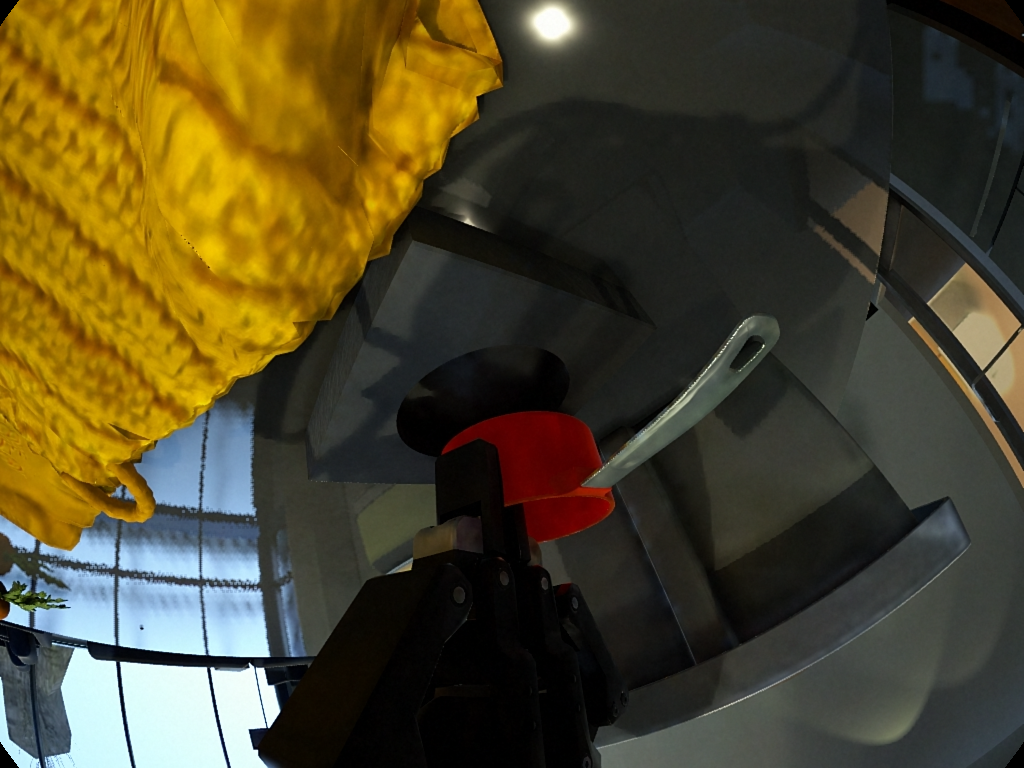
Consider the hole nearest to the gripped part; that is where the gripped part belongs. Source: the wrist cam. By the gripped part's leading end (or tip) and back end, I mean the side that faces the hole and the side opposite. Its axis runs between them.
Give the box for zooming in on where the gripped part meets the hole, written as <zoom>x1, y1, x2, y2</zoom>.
<zoom>350, 260, 680, 590</zoom>
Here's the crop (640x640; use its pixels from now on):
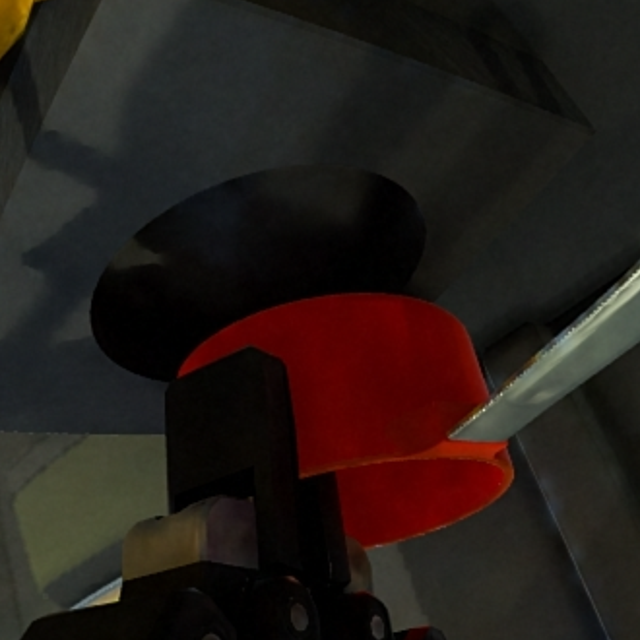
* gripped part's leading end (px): (321, 364)
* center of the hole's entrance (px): (263, 289)
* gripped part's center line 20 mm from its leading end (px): (338, 455)
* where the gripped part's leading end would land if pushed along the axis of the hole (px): (310, 336)
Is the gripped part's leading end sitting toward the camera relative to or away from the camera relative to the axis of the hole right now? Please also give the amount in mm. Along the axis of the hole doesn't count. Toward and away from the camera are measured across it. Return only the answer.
22.6 mm away
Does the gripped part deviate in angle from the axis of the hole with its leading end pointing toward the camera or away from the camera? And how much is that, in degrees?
1 degree toward
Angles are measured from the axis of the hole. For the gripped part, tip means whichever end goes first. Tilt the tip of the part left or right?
Left
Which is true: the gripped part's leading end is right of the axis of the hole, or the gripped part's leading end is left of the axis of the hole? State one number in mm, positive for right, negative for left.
+5.2
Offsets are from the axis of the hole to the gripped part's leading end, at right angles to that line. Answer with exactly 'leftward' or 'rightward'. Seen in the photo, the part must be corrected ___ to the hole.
leftward
